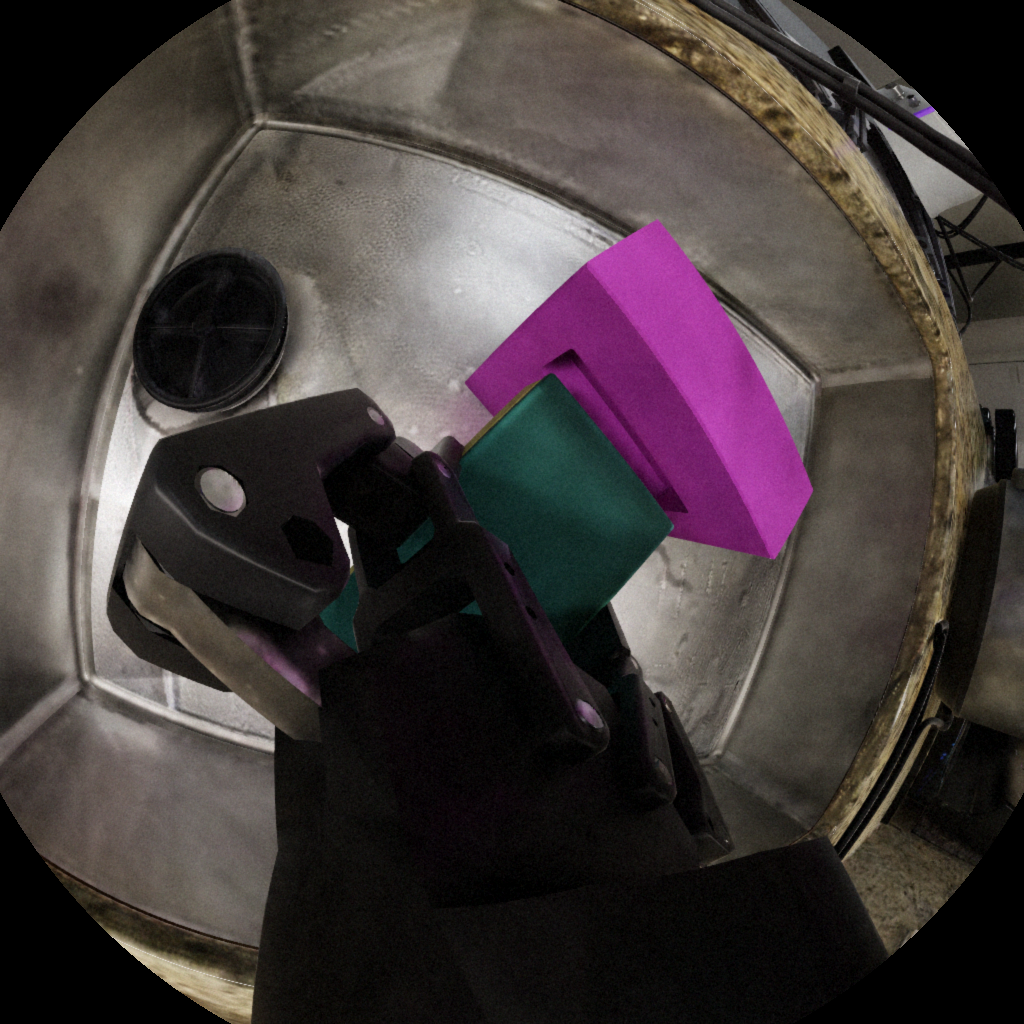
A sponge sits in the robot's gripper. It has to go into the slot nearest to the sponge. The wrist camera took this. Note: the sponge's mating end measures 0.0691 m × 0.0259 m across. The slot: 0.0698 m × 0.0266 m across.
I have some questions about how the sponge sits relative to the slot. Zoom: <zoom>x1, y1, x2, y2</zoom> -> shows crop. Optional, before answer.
<zoom>450, 320, 790, 660</zoom>
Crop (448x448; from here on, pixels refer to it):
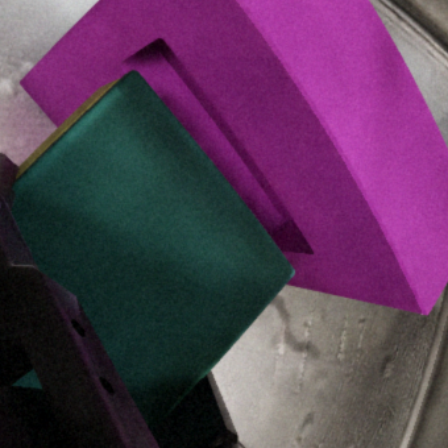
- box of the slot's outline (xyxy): [116, 36, 317, 255]
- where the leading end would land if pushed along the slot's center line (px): x=218, y=159
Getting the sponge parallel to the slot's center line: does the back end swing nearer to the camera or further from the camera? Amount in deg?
nearer, 6°
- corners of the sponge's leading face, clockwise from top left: x=102, y=82, x=136, y=66, x=301, y=271, x=250, y=255
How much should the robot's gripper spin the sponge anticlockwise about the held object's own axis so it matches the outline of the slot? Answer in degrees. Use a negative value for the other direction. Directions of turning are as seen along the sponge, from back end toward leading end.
1
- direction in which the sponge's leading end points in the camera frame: [0.69, -0.72, 0.07]
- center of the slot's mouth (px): x=219, y=157
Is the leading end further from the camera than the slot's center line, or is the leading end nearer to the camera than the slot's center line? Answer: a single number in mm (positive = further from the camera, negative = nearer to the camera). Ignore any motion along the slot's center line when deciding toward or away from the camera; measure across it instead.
1.5
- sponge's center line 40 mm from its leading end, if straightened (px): x=97, y=283
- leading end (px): x=203, y=174
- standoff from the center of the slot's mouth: 6.3 mm
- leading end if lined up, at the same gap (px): x=204, y=172
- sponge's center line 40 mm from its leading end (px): x=98, y=286
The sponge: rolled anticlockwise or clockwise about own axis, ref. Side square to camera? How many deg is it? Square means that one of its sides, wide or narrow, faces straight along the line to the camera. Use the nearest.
clockwise, 21°
